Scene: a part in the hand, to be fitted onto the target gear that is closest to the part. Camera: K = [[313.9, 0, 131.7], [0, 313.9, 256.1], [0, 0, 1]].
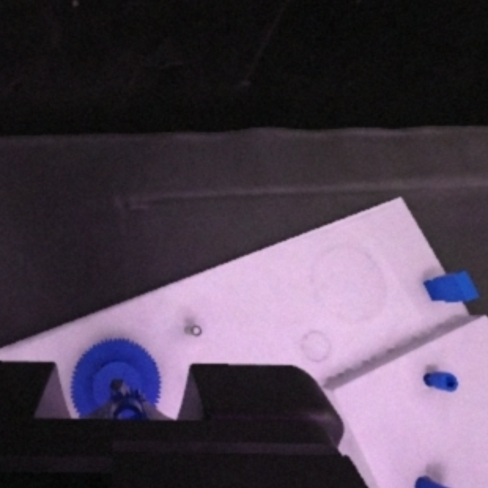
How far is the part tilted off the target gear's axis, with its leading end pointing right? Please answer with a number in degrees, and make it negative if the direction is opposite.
5
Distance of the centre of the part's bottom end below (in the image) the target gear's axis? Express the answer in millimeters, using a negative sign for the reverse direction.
3.8
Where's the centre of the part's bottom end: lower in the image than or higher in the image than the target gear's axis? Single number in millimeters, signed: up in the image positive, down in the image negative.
-3.8
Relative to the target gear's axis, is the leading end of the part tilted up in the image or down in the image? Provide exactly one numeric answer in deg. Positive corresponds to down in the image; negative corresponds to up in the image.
-5
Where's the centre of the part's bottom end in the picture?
(127, 406)
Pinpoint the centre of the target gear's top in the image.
(117, 387)
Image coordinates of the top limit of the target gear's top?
(117, 360)
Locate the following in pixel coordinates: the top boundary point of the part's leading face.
(127, 385)
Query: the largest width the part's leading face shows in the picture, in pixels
44 px
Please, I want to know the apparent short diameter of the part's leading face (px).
41 px
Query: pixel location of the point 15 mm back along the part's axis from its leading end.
(127, 417)
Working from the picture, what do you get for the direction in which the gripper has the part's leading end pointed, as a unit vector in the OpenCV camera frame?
[-0.02, 0.14, 0.99]
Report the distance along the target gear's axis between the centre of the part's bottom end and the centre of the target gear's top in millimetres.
Can't tell exactly from nearly end-on: roughly 28 to 51 mm. A look from the side would help.
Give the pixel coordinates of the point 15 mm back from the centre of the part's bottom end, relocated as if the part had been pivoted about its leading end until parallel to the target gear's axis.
(130, 413)
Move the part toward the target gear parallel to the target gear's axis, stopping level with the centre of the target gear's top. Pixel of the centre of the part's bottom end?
(122, 394)
